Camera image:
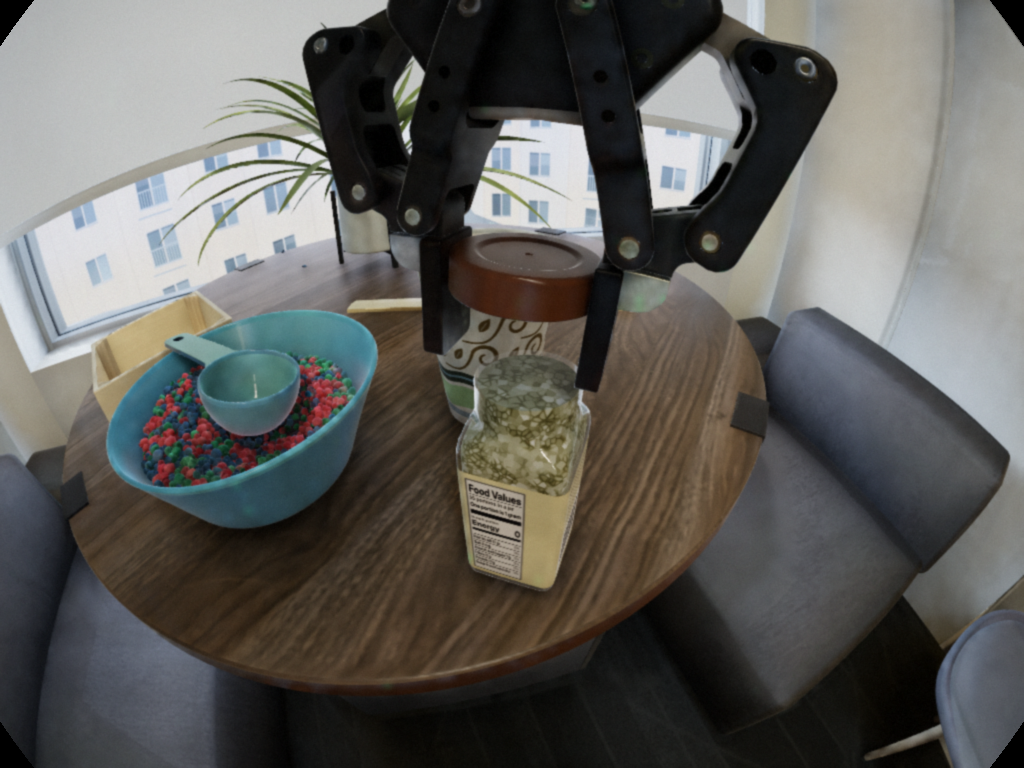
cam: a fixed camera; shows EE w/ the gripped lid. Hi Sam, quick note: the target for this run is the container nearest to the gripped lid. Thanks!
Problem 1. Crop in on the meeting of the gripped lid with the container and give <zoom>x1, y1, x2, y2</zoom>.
<zoom>370, 190, 640, 460</zoom>
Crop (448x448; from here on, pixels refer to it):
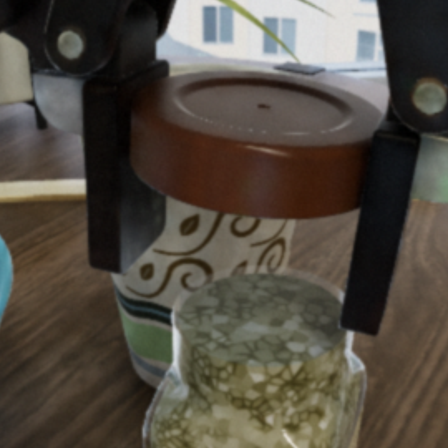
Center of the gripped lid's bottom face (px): [257, 164]
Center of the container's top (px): [264, 309]
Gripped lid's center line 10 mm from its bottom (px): [262, 111]
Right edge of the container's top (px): [356, 312]
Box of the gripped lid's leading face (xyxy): [130, 122, 382, 222]
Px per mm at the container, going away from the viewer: 2.8
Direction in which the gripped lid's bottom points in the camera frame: [-0.09, 0.81, 0.58]
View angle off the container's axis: 56°
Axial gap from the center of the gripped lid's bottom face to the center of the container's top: 31 mm
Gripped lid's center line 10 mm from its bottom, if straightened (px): [258, 110]
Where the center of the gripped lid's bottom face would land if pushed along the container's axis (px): [253, 309]
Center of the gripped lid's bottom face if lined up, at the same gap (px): [269, 164]

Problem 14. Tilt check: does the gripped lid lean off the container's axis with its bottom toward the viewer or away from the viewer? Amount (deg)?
1° away

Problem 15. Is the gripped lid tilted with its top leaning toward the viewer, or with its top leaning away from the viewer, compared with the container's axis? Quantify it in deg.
1° toward

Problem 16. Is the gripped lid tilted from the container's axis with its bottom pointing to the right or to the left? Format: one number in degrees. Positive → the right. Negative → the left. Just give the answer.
-5

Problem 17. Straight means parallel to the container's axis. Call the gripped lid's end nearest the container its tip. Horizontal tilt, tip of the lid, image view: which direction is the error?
Left
